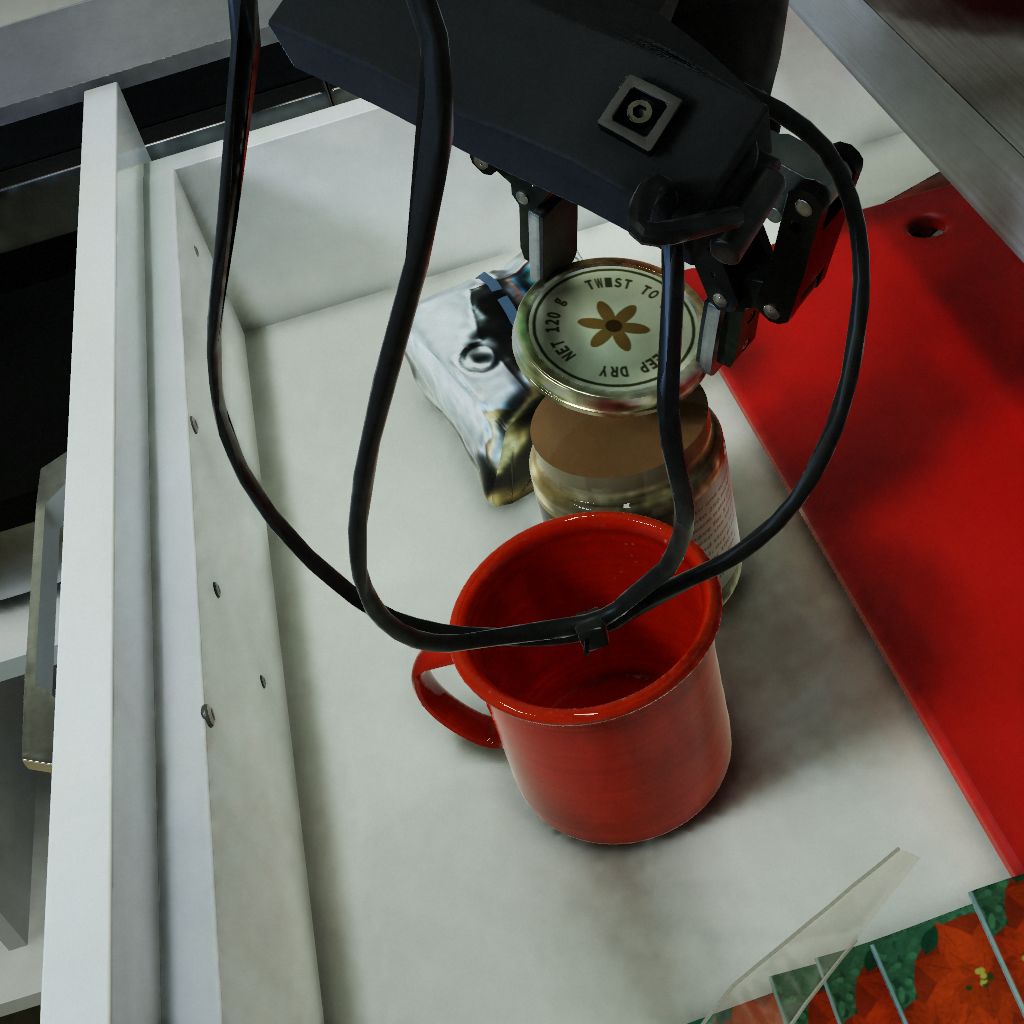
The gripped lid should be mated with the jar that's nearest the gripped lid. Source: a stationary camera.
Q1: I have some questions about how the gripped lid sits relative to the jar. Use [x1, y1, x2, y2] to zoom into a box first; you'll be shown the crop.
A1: [430, 210, 780, 560]
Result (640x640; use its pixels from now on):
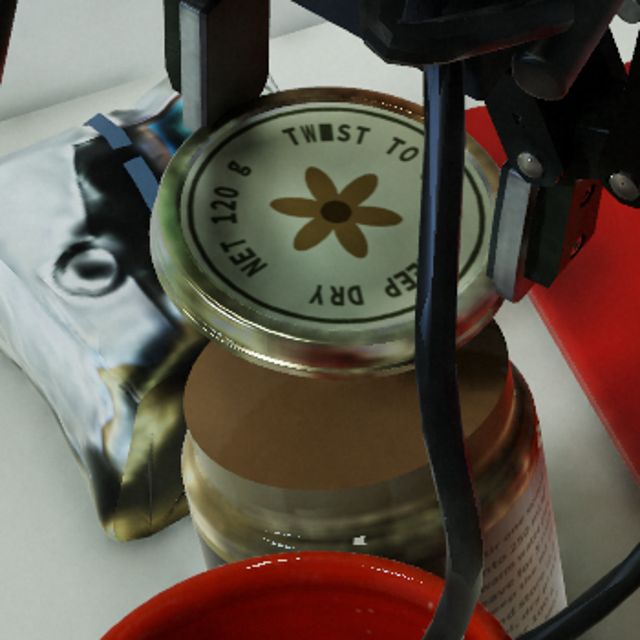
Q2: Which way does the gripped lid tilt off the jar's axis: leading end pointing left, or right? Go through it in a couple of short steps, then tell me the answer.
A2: Leading end at [333, 240]
10 mm back along its center line: [336, 205]
If it were straight, that would be at [325, 200]
The difference has a component of 10.3 px right
At about 5.07 px/mm, that's 10.3 / 5.07 = 2.0 mm
Its upper end leans asin(2.0 / 10) = 12° that way, so its leading end points left
=> Left
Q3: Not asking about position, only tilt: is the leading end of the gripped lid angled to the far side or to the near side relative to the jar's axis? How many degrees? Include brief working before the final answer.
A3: Leading end at [333, 240]
10 mm back along its center line: [336, 205]
If it were straight, that would be at [325, 200]
The difference has a component of 5.8 px to the near side
At about 2.97 px/mm, that's 5.8 / 2.97 = 2.0 mm
Its upper end leans asin(2.0 / 10) = 12° that way, so its leading end points to the far side
=> Far side, 12 degrees
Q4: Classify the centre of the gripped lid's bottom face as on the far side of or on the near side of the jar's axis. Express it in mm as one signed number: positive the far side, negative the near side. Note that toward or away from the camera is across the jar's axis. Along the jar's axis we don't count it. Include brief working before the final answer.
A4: Leading end at [333, 240], jar at [344, 378]
Gap along the axis ≈ 24.3 mm
Pushed straight on, it lands at [352, 333]
Its miss has a component of 42.0 px to the far side
Scale that way ≈ 3.07 px/mm
Offset = 42.0 / 3.07 = 13.7 mm
=> 13.7
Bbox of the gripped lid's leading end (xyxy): [151, 111, 517, 380]
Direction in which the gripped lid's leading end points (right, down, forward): [-0.01, 0.59, 0.80]
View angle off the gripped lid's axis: 43 degrees
